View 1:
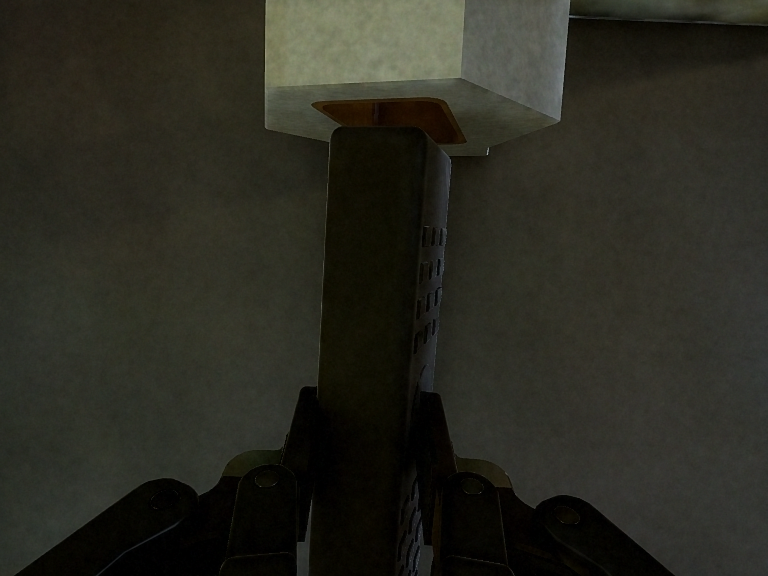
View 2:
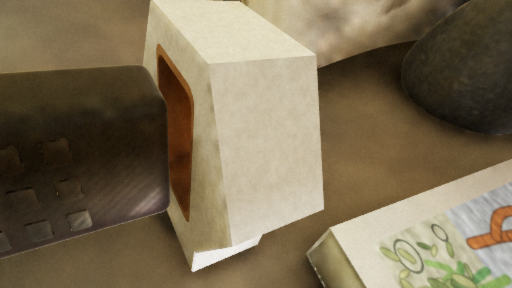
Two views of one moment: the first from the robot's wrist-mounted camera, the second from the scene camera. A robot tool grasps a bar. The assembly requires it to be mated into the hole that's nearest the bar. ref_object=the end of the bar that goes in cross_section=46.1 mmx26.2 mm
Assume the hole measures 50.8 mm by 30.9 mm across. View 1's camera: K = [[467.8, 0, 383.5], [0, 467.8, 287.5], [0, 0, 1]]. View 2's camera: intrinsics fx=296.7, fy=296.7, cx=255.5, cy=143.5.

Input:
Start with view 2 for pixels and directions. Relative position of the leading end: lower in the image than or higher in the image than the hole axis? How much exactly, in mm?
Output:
0 mm
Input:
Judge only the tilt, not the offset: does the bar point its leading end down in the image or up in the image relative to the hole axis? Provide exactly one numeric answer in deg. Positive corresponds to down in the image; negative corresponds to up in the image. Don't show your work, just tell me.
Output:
1
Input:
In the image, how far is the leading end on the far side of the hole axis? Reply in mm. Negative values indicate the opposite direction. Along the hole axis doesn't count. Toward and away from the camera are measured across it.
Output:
0
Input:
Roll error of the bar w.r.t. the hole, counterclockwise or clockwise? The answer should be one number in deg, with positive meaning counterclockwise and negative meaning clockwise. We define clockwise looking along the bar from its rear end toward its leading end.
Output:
1
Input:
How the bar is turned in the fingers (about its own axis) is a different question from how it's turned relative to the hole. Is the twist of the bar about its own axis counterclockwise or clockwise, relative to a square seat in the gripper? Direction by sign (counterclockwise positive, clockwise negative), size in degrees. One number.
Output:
19
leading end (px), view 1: (398, 140)
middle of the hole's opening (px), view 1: (399, 126)
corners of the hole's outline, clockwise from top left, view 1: (315, 104), (437, 100), (462, 142), (374, 143)
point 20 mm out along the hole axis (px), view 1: (396, 195)
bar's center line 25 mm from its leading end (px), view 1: (392, 225)
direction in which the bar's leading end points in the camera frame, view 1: [0.07, -0.99, -0.13]
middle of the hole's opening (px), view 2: (173, 139)
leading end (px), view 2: (161, 140)
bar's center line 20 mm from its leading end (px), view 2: (94, 152)
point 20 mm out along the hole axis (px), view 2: (109, 152)
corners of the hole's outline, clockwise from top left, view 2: (157, 49), (192, 99), (187, 219), (162, 163)
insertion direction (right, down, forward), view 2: [0.85, -0.20, 0.48]
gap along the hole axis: 4 mm
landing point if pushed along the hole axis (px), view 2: (173, 138)
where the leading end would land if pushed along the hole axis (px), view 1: (398, 126)
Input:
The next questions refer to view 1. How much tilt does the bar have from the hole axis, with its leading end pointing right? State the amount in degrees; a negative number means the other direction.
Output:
1
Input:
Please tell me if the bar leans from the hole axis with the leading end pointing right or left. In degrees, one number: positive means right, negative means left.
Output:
1
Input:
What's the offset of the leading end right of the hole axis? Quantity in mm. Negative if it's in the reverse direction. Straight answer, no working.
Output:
0
